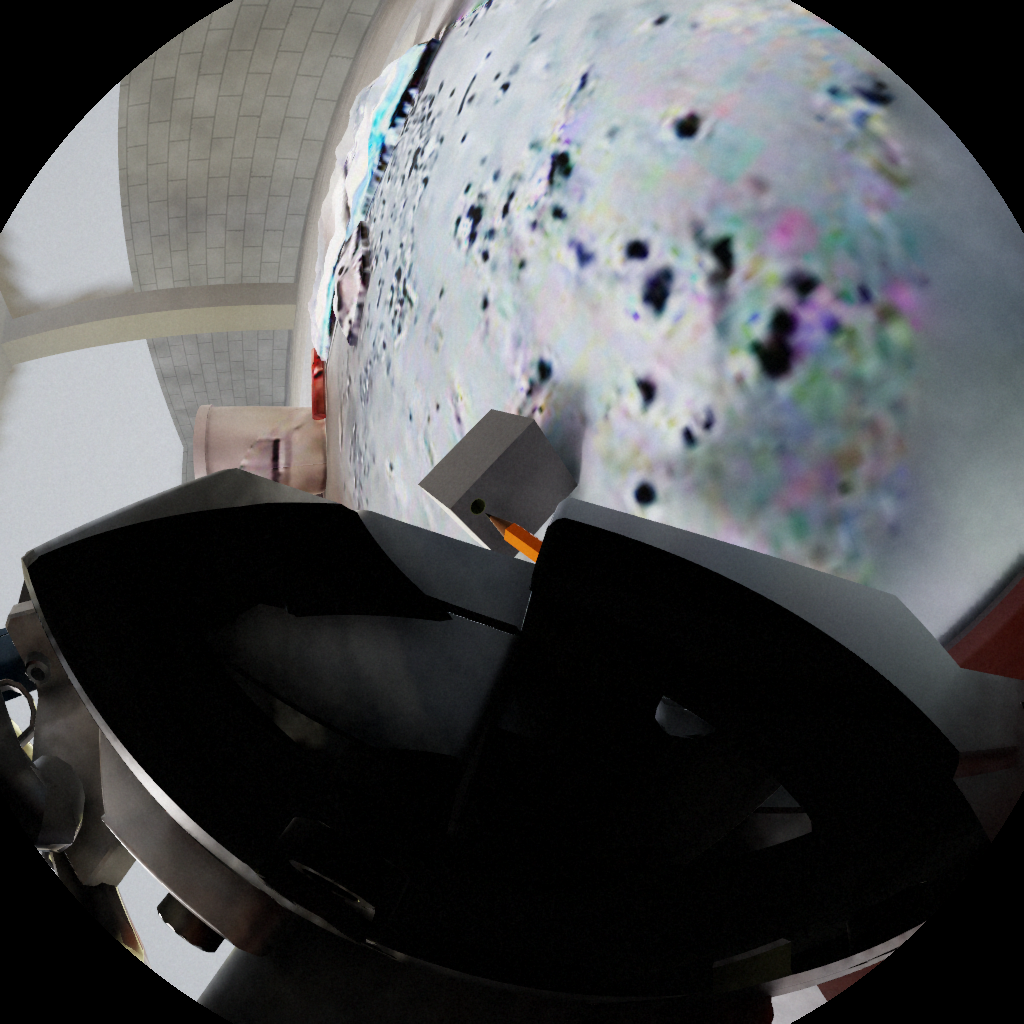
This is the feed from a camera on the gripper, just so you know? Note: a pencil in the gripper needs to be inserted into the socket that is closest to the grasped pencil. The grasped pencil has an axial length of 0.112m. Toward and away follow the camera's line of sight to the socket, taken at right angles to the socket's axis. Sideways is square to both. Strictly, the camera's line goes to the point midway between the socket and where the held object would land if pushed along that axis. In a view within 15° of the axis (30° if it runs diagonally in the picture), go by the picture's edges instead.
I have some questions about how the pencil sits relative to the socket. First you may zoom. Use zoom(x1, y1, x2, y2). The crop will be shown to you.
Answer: zoom(460, 470, 560, 570)
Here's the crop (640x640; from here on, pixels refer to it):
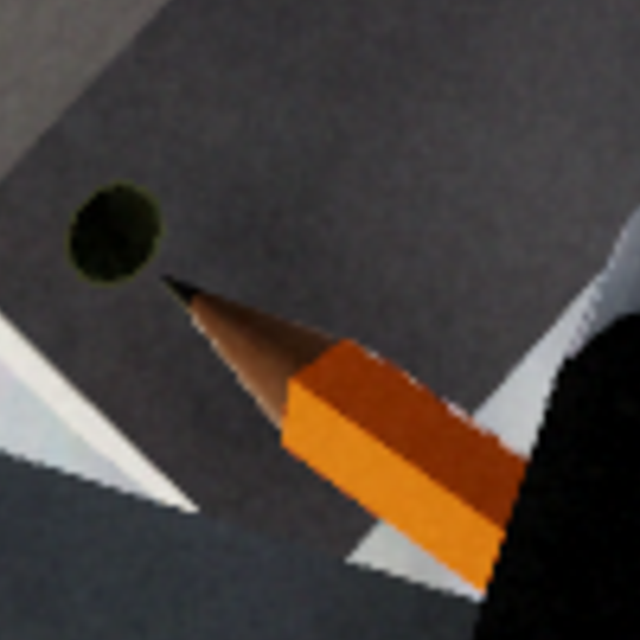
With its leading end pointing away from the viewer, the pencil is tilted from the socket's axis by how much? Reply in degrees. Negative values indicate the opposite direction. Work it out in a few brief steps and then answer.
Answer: Leading end at (163, 277)
20 mm back along its center line: (368, 425)
If it were straight, that would be at (345, 400)
The difference has a component of 35.1 px away from the viewer
At about 13.98 px/mm, that's 35.1 / 13.98 = 2.5 mm
Its back end leans asin(2.5 / 20) = 7° that way, so its leading end points toward the viewer
Answer: -7
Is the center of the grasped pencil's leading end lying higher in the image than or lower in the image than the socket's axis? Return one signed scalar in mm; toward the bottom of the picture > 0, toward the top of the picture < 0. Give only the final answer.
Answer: 0.5
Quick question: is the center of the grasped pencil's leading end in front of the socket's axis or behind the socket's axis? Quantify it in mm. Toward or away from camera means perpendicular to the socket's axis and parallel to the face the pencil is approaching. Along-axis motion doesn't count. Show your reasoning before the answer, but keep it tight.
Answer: Leading end at (163, 277), socket at (114, 234)
Gap along the axis ≈ 0.1 mm
Pushed straight in, it lands at (162, 277)
Its miss has a component of 63.1 px away from the viewer
Scale that way ≈ 13.82 px/mm
Offset = 63.1 / 13.82 = 4.6 mm
Answer: Behind, 4.6 mm
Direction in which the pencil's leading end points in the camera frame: [-0.60, -0.40, 0.69]
